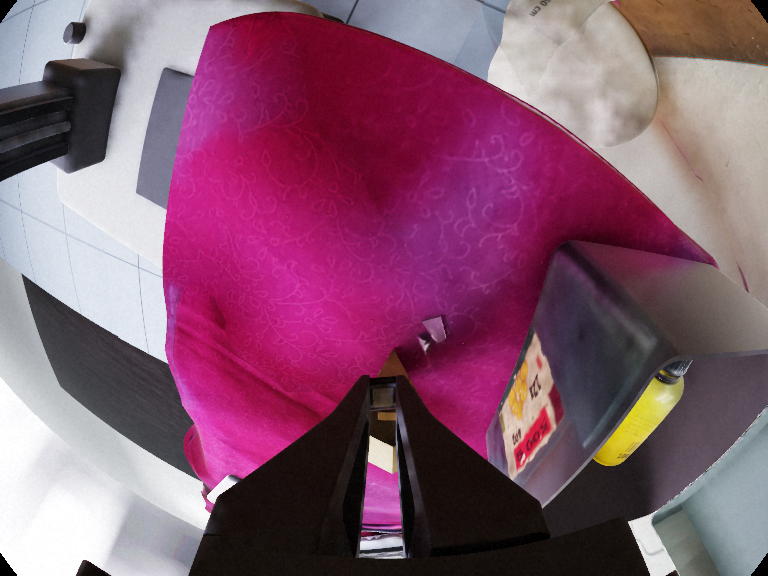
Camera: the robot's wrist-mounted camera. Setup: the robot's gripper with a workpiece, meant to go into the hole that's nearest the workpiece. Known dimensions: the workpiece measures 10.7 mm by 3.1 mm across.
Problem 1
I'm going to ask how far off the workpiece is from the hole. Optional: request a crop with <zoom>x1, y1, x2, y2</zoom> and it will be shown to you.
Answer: <zoom>330, 360, 430, 460</zoom>
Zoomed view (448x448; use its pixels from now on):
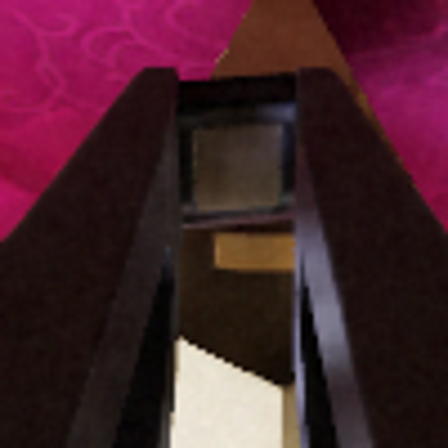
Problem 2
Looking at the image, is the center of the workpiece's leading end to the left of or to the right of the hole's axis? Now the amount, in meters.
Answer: Left, 0.004 m
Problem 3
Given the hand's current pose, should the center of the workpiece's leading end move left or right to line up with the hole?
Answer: Right
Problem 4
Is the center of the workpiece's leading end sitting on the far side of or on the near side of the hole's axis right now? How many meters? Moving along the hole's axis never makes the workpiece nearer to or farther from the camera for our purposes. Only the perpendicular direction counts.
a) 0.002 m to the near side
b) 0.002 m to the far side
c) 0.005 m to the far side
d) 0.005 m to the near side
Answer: b
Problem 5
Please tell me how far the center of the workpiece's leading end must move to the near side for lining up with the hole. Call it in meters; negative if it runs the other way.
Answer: 0.002
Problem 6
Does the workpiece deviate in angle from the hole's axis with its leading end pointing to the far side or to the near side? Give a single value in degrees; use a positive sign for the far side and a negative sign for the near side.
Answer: -0.8
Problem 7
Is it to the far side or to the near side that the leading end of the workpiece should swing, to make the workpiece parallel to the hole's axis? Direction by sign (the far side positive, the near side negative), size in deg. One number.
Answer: 0.8
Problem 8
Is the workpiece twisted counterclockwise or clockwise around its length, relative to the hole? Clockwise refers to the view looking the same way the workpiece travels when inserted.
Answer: Counterclockwise
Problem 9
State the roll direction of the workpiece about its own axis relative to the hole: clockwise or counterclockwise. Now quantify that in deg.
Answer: Counterclockwise, 7.2 degrees
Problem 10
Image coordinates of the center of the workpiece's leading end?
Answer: (236, 213)
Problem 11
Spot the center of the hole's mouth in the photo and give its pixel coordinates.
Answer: (282, 252)
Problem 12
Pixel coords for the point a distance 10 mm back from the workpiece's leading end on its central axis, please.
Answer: (235, 137)
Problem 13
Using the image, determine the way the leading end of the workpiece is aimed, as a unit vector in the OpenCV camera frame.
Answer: [0.01, 0.86, 0.50]
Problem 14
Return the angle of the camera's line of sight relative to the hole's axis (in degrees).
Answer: 36.0 degrees
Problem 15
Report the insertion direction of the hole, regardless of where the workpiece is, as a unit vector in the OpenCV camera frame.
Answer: [0.01, 0.86, 0.52]
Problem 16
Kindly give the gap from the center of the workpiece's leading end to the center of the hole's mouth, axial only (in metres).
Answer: 0.003 m
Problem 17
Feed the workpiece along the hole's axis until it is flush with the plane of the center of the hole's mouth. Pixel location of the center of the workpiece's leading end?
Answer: (237, 234)
